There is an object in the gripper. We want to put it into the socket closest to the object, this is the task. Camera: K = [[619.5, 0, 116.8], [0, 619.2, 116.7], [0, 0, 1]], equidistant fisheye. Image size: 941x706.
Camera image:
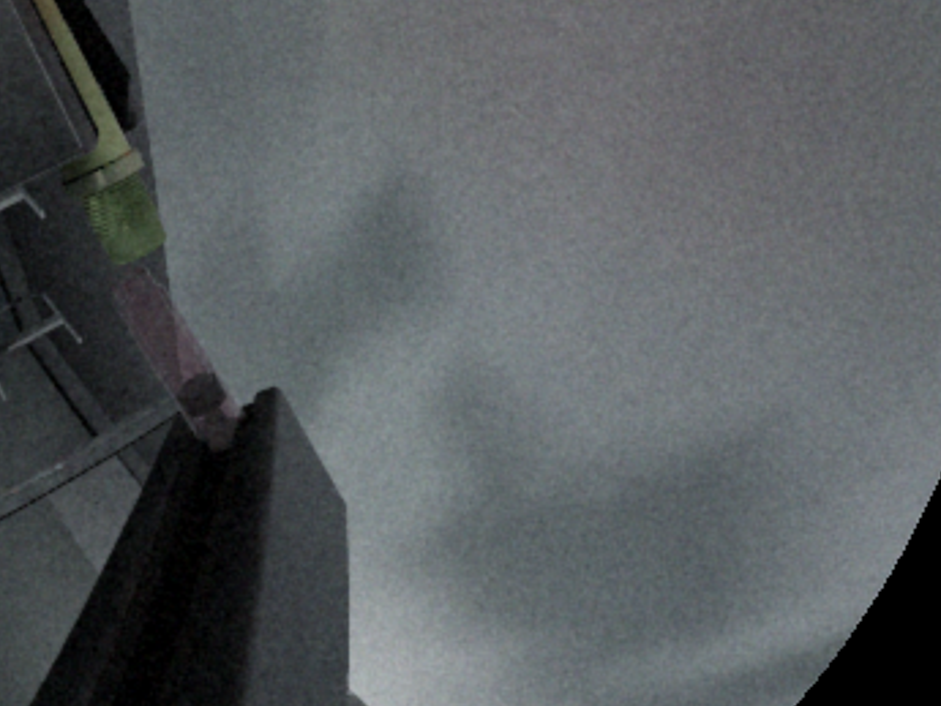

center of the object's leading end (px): [128, 277]
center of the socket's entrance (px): [140, 251]
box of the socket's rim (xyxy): [116, 238, 164, 263]
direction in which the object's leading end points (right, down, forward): [-0.50, -0.86, -0.05]
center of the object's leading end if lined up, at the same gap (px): [148, 267]
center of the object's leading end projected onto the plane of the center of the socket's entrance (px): [119, 261]

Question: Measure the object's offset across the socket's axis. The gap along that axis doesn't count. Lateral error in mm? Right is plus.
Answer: -3.1 mm

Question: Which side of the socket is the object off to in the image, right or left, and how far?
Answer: Left, 3.1 mm

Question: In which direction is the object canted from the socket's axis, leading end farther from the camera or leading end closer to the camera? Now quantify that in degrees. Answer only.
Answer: closer, 3.1°

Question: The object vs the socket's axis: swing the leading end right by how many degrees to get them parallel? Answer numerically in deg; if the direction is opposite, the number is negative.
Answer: 4.4

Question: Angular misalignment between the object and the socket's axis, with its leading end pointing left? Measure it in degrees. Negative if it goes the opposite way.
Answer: 4.4
